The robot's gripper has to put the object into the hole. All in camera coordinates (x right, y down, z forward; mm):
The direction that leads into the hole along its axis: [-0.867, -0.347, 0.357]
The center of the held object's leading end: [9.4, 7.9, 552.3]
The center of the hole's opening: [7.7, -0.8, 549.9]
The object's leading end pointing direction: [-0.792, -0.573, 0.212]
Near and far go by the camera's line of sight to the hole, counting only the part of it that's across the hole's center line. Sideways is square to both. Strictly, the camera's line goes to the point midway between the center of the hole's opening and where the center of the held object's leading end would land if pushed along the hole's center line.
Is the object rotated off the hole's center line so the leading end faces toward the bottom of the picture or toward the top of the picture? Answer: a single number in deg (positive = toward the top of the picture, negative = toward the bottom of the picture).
14
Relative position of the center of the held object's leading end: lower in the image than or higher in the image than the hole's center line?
lower
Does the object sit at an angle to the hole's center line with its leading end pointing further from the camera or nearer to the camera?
nearer
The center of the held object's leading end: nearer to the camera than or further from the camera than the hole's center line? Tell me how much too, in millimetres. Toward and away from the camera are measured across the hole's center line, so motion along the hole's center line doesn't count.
further, 4 mm
